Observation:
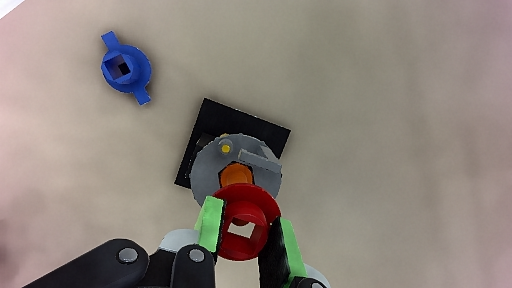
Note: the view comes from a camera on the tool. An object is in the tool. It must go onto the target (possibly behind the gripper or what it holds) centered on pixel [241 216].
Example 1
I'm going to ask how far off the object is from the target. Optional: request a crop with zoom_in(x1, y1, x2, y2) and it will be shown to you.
zoom_in(180, 158, 310, 288)
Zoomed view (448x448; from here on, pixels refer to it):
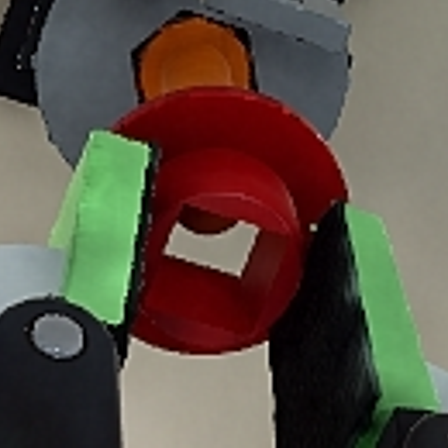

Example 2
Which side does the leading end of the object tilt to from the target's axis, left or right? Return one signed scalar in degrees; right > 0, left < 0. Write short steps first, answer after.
Leading end at (210, 215)
10 mm back along its center line: (214, 248)
If it were straight, that would be at (214, 249)
The difference has a component of 0.3 px right
At about 7.41 px/mm, that's 0.3 / 7.41 = 0.0 mm
Its rear end leans asin(0.0 / 10) = 0° that way
So: 0

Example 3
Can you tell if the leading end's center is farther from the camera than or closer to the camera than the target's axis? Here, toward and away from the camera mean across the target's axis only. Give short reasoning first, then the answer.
Leading end at (210, 215), target at (210, 200)
Gap along the axis ≈ 0.4 mm
Pushed straight on, it lands at (210, 214)
Its miss has a component of 13.6 px farther from the camera
Scale that way ≈ 6.36 px/mm
Offset = 13.6 / 6.36 = 2.1 mm
So: Farther

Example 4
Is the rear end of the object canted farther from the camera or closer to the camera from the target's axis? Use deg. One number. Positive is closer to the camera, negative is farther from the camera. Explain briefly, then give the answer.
If it were straight, the object would be seen about 26° from end-on
It's seen about 26° from end-on
Its rear end leans 26 - 26 = 0°
So: 0

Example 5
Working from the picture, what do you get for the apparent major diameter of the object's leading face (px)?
276

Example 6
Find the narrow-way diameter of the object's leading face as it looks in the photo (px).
253

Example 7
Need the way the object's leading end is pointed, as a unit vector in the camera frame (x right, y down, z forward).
[-0.11, -0.18, 0.98]

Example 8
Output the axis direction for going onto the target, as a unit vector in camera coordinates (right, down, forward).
[-0.10, -0.19, 0.98]

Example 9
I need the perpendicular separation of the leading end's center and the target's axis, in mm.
2.1
